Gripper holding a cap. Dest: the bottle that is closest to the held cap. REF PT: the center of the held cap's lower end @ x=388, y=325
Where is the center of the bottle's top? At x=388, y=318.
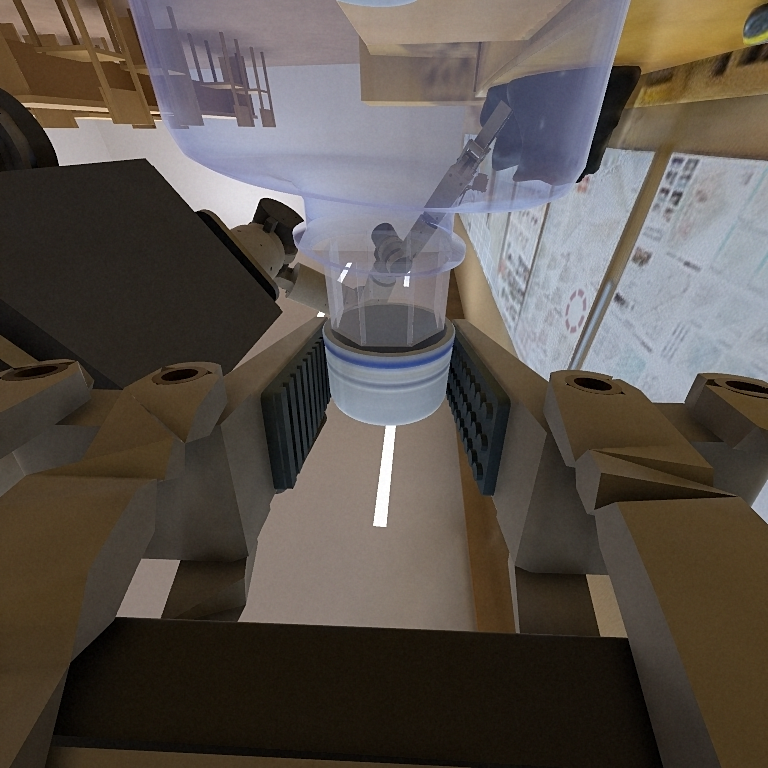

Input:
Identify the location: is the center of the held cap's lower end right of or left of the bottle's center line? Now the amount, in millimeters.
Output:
0 mm
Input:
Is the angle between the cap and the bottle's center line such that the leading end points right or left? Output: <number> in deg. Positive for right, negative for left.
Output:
1
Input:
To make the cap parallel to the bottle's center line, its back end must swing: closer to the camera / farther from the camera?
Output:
farther
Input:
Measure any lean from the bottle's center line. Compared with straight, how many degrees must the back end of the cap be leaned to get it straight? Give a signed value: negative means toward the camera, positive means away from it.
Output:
+4°
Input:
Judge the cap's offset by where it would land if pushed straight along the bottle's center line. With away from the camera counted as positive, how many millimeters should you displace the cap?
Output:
-2 mm
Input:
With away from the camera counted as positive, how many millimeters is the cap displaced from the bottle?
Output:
2 mm
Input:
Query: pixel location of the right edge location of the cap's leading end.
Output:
x=454, y=325
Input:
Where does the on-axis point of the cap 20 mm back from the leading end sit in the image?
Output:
x=388, y=388
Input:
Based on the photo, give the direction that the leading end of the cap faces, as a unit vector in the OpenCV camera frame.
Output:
[0.00, -0.83, -0.56]
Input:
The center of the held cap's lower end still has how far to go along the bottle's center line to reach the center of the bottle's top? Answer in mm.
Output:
3 mm
